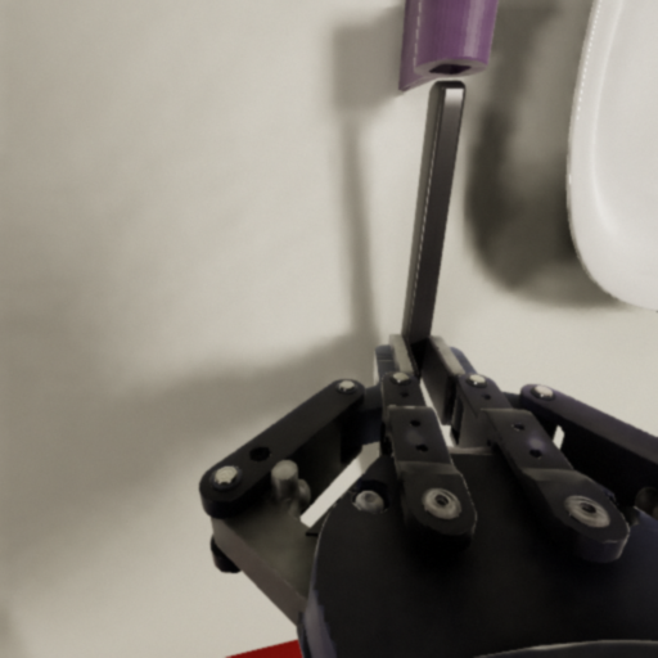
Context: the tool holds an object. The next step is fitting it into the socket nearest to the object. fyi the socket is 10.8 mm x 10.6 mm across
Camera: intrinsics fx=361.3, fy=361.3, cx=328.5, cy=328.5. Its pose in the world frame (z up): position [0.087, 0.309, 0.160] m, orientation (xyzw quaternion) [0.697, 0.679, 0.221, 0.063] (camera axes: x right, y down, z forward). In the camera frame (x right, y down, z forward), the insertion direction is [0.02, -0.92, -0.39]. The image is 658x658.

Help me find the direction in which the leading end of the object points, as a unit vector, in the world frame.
[-0.99, -0.06, 0.13]

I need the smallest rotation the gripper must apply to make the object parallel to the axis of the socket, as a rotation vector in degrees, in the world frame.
[0, -7, -3]

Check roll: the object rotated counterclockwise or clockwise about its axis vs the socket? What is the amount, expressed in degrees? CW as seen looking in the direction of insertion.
Counterclockwise, 1.7°

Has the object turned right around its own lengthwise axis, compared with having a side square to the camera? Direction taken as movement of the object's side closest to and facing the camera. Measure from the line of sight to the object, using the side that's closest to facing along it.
Yes

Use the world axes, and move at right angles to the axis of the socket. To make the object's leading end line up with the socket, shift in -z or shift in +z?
-z

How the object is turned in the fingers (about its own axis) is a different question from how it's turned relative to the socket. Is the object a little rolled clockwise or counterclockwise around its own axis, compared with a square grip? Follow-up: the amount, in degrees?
Clockwise, 14.8°

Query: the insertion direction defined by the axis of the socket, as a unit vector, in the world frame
[-1.00, 0.00, 0.00]

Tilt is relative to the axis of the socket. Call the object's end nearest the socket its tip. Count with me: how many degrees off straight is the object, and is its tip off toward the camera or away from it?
8.1 degrees, toward the camera.

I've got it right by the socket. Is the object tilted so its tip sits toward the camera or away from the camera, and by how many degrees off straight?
Tip toward the camera, 8.1°

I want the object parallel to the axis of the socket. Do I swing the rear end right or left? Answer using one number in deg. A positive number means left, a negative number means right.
-0.6

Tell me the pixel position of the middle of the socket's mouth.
(449, 69)

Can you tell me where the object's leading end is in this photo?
(448, 80)

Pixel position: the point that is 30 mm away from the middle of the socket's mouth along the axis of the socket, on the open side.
(436, 173)

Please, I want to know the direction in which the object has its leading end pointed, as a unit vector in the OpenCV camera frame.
[-0.01, -0.85, -0.52]

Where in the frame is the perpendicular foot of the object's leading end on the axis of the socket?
(447, 82)

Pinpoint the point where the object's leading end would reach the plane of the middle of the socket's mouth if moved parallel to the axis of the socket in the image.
(450, 67)
